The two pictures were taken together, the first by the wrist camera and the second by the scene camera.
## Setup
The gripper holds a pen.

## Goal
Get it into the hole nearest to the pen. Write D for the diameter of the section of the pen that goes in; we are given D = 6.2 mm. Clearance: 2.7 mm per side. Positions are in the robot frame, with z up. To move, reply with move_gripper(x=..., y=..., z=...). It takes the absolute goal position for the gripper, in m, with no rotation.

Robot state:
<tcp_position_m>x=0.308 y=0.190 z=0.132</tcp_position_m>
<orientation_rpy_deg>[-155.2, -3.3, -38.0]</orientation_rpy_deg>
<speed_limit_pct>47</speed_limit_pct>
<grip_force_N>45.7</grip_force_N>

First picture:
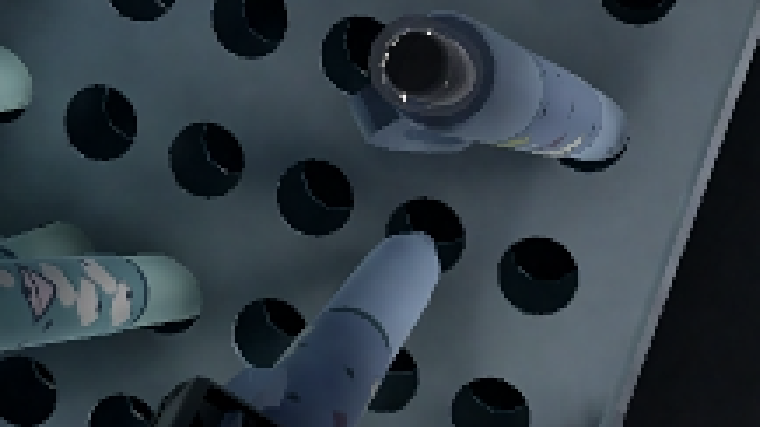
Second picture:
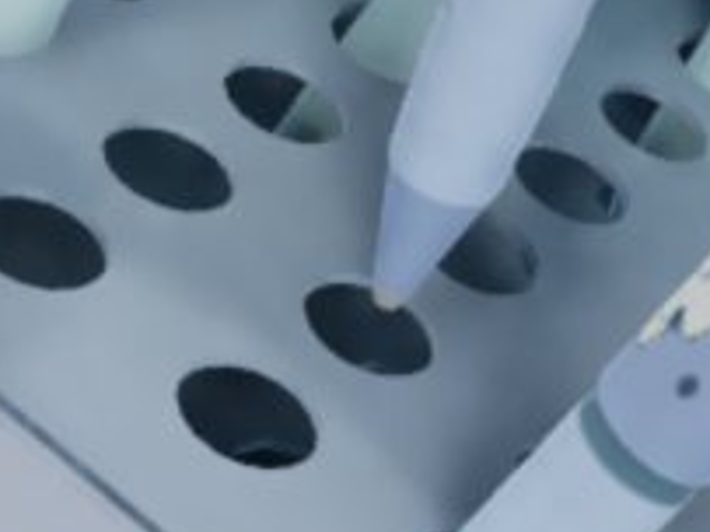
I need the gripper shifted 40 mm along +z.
move_gripper(x=0.308, y=0.190, z=0.172)
